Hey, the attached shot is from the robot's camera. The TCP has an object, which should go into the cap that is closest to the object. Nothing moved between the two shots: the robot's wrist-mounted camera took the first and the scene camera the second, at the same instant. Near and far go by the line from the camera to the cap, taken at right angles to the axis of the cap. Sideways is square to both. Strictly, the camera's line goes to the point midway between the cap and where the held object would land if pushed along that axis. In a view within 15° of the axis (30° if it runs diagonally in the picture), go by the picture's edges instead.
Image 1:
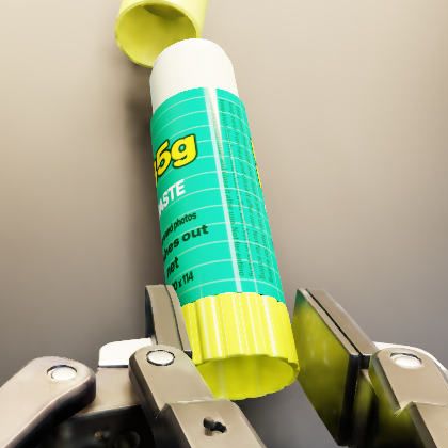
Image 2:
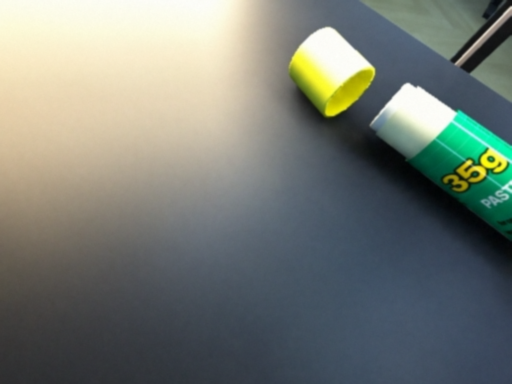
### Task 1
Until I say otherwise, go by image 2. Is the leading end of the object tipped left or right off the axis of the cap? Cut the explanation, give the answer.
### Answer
left

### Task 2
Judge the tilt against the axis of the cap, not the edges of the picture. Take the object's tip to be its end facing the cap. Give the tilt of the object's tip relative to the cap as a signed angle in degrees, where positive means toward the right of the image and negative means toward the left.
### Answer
-8°

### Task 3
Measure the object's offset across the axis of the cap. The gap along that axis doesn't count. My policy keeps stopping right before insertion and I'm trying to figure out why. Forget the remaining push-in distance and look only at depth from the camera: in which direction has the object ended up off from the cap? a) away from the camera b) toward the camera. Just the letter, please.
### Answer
a

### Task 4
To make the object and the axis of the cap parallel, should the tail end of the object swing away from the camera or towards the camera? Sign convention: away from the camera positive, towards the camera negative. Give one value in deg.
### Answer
-11

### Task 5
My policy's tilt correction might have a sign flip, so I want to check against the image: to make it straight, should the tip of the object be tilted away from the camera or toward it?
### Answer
The tip should be tilted away from the camera.
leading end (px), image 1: [189, 67]
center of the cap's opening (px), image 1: [156, 36]
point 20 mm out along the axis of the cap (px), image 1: [146, 76]
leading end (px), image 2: [387, 105]
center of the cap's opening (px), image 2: [348, 94]
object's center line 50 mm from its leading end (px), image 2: [477, 171]
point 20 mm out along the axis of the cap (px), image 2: [376, 123]
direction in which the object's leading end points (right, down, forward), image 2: [-0.73, -0.66, 0.18]
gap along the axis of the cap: 14.4 mm
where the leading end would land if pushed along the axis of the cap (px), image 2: [367, 85]
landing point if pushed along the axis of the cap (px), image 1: [195, 38]

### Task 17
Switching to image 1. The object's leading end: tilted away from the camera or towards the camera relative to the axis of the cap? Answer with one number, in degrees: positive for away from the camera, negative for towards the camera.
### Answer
+2

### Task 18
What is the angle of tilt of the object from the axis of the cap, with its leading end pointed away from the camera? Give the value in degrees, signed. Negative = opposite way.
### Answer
+2
